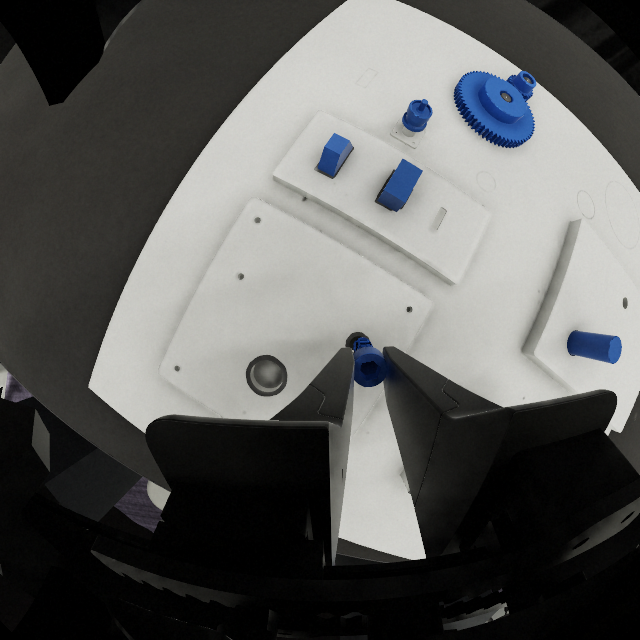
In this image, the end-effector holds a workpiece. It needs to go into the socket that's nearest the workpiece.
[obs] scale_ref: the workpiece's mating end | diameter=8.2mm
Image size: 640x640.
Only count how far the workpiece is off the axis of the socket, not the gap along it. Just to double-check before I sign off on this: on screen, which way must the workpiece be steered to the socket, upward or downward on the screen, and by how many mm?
Downward, 2 mm
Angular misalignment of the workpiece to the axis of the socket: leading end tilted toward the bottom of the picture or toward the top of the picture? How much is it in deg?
up, 10°
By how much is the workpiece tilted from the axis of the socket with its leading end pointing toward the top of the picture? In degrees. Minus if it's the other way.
10
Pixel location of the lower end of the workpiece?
(362, 345)
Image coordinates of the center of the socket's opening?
(358, 344)
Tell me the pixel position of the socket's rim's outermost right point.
(366, 344)
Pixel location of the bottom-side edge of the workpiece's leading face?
(361, 354)
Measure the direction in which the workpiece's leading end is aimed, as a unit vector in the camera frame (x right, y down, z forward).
[0.04, -0.22, 0.98]
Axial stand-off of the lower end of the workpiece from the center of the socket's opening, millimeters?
Can't tell exactly from nearly end-on: roughly 11 to 27 mm. A look from the side would help.
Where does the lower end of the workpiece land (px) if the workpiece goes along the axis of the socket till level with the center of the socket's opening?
(356, 340)
